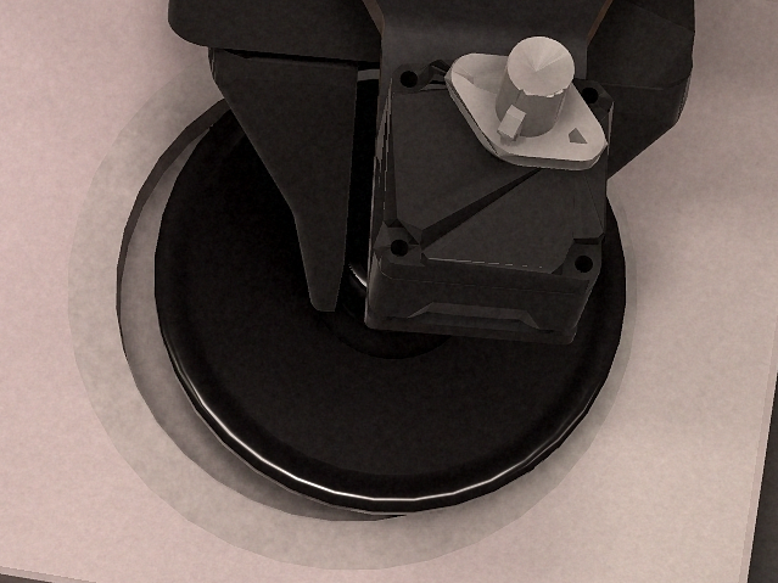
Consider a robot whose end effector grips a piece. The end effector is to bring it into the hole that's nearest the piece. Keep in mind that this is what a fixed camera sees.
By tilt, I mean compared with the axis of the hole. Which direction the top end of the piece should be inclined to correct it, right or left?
It should be inclined to the left.

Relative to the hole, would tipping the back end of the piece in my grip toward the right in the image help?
No

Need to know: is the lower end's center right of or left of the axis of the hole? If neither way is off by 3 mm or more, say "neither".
right

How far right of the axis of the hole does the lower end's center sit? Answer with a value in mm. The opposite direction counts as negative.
+6.0

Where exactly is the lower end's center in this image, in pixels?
(390, 282)

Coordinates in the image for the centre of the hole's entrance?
(352, 287)

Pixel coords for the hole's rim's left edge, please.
(115, 286)
